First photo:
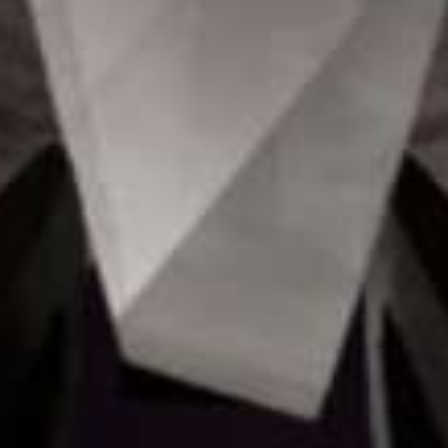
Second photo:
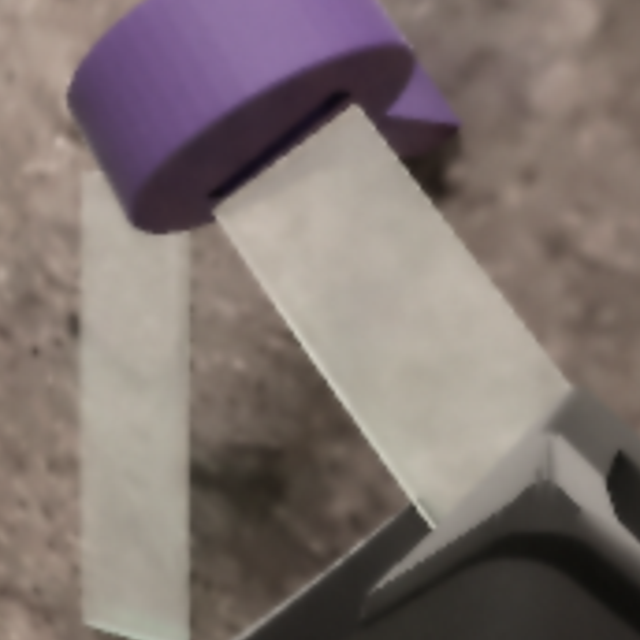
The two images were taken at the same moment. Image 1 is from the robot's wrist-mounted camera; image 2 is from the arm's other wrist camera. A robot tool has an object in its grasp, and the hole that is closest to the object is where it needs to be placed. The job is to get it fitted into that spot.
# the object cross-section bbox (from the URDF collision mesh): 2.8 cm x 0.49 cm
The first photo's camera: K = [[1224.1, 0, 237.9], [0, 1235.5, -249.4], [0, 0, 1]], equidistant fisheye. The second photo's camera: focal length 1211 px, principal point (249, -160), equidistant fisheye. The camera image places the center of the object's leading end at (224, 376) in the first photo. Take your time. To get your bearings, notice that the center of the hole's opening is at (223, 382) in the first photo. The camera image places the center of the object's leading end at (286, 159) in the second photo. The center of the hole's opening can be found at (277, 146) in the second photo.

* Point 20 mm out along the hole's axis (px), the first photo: (233, 345)
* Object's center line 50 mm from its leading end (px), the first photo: (224, 259)
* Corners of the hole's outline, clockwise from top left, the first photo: (120, 355), (327, 363), (328, 405), (117, 397)
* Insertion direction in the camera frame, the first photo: [-0.07, 0.68, 0.73]
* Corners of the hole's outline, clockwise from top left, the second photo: (202, 199), (335, 90), (354, 91), (223, 197)
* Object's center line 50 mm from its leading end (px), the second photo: (474, 421)
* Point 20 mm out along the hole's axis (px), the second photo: (343, 252)
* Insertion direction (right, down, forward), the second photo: [-0.49, -0.72, 0.49]
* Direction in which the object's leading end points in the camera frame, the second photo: [-0.53, -0.68, 0.50]
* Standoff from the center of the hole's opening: 2.5 mm
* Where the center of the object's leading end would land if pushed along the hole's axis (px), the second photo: (278, 146)
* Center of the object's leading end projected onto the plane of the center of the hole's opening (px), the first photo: (223, 380)

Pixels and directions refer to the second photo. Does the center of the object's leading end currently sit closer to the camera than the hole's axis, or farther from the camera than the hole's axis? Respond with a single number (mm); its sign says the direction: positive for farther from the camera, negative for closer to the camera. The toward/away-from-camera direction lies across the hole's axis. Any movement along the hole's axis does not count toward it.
0.2

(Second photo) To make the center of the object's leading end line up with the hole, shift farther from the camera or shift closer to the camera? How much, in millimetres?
Closer, 0.2 mm

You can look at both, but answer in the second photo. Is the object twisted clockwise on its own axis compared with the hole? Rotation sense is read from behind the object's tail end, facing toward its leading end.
Yes

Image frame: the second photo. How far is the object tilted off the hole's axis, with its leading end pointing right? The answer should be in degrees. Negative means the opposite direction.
-3.1

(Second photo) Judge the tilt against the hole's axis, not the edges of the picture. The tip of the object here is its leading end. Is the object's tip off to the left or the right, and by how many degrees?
The left, 3.1°

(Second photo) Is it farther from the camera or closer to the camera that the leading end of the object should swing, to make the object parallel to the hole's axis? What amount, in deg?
Closer, 1.4°

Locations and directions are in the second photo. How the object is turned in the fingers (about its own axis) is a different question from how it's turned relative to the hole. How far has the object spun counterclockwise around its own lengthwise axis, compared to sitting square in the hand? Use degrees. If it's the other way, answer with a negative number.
-18.0
